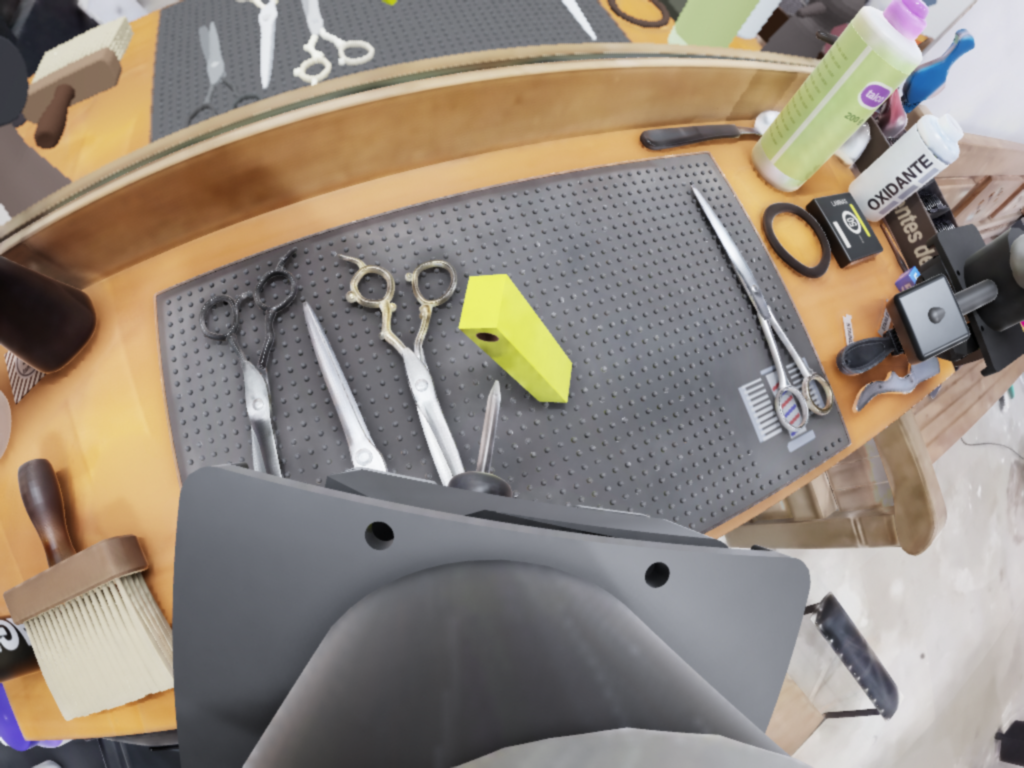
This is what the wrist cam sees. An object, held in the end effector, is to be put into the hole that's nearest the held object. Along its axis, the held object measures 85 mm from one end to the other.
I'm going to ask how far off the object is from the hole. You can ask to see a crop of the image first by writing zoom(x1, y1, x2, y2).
zoom(400, 300, 580, 480)
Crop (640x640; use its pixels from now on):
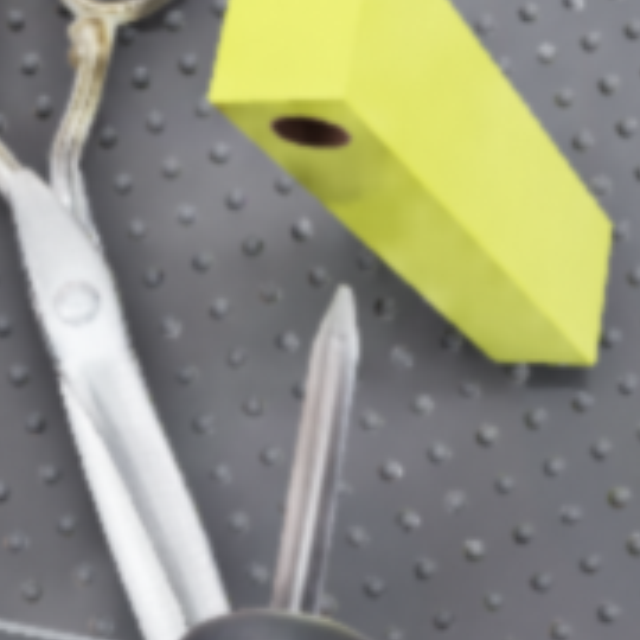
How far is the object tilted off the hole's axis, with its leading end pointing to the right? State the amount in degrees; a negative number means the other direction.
0
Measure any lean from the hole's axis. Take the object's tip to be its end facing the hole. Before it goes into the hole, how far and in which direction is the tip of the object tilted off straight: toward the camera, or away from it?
8° away from the camera
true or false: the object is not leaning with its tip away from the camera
false
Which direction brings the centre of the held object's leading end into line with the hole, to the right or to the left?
Left
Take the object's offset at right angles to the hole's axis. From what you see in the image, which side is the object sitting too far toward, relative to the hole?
The right
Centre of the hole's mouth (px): [310, 132]
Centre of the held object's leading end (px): [345, 288]
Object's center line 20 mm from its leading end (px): [317, 462]
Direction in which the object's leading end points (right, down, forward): [0.13, -0.90, 0.42]
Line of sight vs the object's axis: 65°
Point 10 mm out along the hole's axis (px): [294, 217]
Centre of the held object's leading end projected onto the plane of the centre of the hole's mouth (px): [369, 143]
